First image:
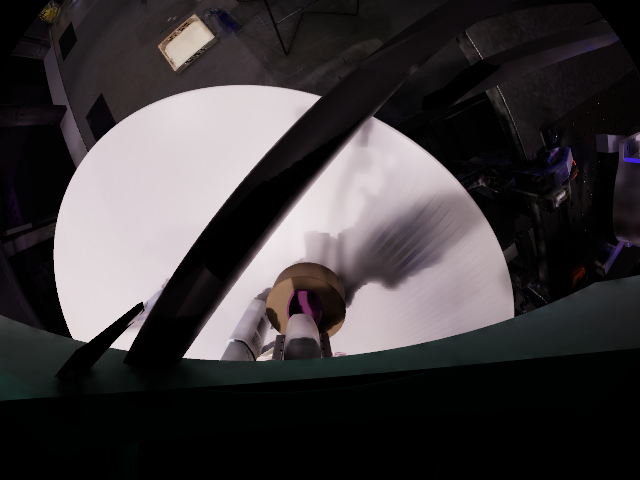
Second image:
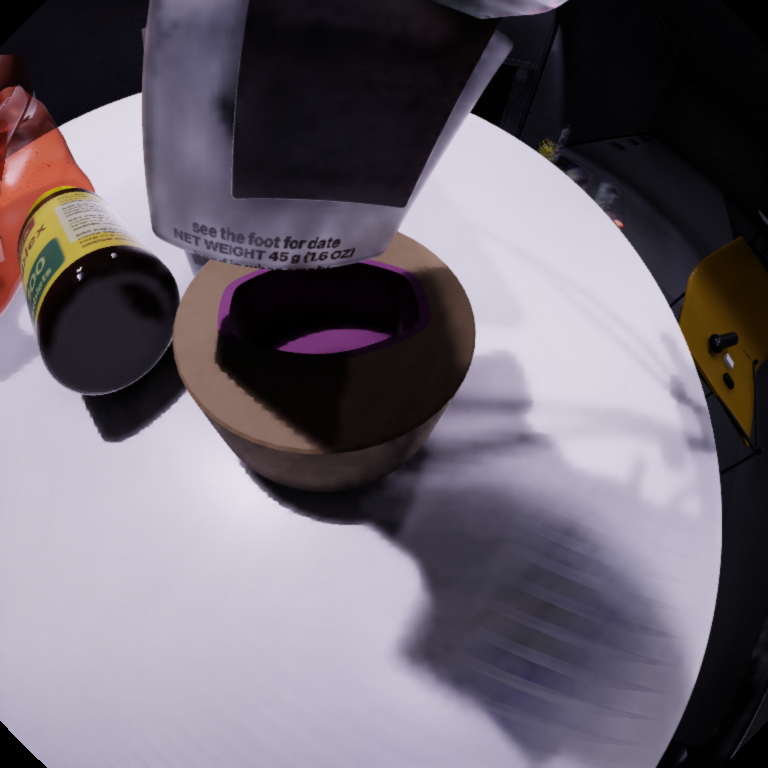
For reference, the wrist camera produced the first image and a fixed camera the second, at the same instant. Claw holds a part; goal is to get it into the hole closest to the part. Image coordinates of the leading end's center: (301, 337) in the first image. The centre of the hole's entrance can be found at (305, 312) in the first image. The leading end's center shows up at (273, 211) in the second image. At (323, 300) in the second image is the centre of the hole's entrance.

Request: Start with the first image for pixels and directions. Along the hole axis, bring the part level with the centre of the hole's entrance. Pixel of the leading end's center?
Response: (304, 321)
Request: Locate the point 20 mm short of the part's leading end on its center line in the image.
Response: (302, 348)
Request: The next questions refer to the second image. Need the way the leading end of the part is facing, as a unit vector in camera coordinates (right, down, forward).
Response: [-0.37, 0.37, 0.85]
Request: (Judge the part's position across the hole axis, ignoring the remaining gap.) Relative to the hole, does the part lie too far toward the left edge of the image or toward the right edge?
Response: It lies too far toward the left edge.
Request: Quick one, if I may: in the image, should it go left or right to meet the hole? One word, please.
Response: right
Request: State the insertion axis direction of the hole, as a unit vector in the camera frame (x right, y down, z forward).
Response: [-0.12, 0.50, 0.86]
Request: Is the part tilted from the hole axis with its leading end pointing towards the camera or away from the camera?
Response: Away
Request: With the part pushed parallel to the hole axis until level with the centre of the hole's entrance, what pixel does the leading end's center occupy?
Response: (284, 302)
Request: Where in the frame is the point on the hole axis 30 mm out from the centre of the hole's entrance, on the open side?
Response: (324, 193)
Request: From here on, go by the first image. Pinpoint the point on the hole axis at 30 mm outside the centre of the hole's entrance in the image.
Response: (301, 331)
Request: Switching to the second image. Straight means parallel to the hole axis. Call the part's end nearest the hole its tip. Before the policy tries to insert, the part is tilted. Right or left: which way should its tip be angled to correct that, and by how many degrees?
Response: Right, 13 degrees
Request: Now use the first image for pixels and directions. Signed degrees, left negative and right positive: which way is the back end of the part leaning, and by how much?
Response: +6°
